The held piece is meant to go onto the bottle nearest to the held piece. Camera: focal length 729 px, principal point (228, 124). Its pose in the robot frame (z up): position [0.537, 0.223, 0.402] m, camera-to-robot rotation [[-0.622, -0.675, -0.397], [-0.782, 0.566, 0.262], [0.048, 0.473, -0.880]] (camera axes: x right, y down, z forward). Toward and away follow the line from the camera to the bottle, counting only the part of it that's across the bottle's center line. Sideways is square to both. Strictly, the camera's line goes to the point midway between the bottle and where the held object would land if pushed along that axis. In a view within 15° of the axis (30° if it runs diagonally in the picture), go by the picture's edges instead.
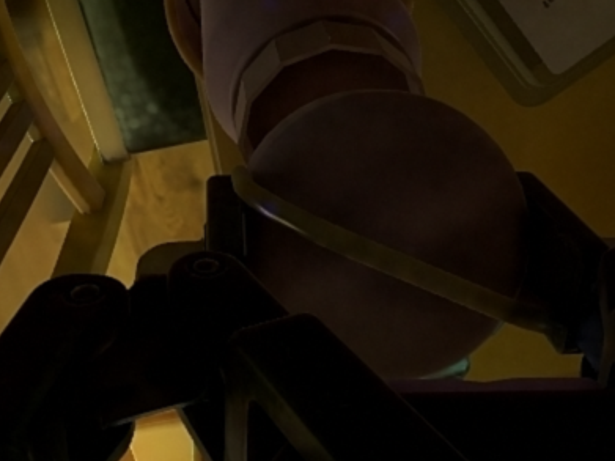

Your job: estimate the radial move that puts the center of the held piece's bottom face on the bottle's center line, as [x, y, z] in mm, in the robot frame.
[-0.6, -0.2, 0.0]
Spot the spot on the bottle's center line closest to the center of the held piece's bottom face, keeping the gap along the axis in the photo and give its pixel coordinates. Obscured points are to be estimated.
(368, 224)
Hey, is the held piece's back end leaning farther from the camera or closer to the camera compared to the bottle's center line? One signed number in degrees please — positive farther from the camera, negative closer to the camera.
-24
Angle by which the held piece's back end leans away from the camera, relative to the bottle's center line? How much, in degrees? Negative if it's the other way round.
-24
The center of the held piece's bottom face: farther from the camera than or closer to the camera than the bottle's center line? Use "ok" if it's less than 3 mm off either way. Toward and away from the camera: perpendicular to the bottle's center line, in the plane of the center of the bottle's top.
ok
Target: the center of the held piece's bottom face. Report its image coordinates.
(366, 223)
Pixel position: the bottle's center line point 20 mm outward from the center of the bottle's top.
(349, 174)
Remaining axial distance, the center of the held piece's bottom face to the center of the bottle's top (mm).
41.1 mm
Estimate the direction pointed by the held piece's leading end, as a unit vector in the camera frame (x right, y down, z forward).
[-0.03, -0.06, 1.00]
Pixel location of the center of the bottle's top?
(335, 134)
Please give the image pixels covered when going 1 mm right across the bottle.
3.7
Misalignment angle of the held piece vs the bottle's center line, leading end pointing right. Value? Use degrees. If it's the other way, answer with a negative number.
-8
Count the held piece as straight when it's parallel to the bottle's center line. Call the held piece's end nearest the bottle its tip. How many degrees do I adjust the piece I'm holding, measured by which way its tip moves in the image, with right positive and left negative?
8°
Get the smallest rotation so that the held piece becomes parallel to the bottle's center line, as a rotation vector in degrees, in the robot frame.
[-15, -20, 0]
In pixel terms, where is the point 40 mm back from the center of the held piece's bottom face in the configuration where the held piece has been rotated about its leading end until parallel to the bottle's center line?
(415, 359)
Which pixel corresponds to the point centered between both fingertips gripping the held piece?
(362, 204)
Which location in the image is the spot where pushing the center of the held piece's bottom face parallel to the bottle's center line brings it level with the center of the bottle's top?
(333, 133)
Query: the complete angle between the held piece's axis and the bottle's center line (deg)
25°
